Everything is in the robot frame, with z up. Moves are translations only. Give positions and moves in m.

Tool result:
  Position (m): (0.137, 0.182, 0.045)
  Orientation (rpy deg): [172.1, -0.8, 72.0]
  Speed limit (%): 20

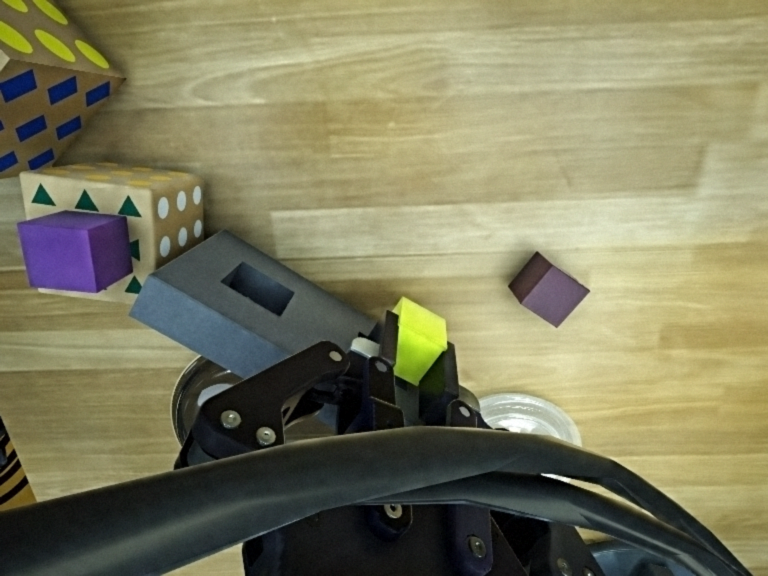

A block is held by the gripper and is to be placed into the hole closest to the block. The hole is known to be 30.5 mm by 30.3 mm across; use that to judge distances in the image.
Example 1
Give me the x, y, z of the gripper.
(0.137, 0.182, 0.045)
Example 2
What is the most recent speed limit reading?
20%
